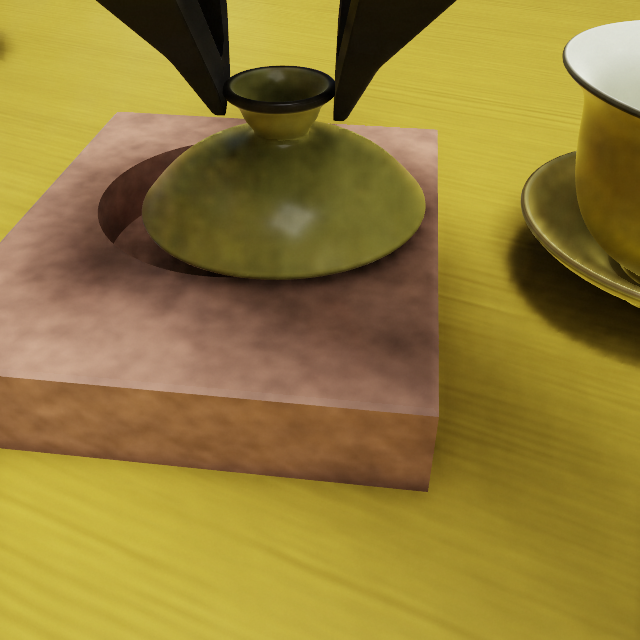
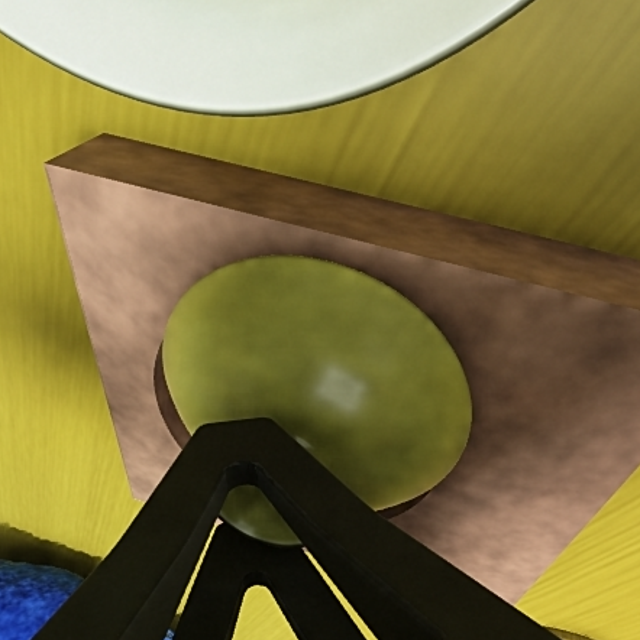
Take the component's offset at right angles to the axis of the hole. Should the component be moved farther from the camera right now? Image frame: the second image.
Yes
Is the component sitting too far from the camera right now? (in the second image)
No
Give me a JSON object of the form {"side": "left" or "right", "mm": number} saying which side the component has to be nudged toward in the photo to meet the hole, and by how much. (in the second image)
{"side": "left", "mm": 1.0}
